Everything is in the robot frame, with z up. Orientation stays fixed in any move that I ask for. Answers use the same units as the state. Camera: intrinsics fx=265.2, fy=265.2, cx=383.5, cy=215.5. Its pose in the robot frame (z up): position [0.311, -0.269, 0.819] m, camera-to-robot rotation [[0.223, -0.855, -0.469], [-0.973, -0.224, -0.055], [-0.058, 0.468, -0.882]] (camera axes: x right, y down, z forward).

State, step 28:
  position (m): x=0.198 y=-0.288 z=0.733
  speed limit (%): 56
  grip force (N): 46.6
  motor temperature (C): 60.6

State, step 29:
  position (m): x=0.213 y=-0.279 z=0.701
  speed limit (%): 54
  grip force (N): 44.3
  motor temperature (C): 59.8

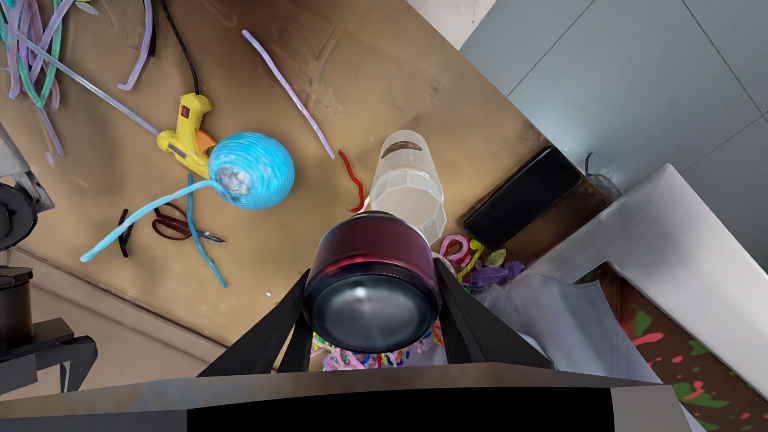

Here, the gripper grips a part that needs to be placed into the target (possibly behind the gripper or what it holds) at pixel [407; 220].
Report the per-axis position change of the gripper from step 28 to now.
x=0.015 y=0.009 z=-0.032

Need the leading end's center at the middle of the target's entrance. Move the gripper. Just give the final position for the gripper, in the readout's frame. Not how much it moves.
x=0.214 y=-0.302 z=0.669

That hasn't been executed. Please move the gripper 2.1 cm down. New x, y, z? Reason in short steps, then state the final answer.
Now at x=0.213 y=-0.279 z=0.701
Move by x=0.000 y=0.000 z=-0.021
x: 0.213 + 0.000 = 0.213
y: -0.279 + 0.000 = -0.279
z: 0.701 - 0.021 = 0.680
So: x=0.213 y=-0.279 z=0.680
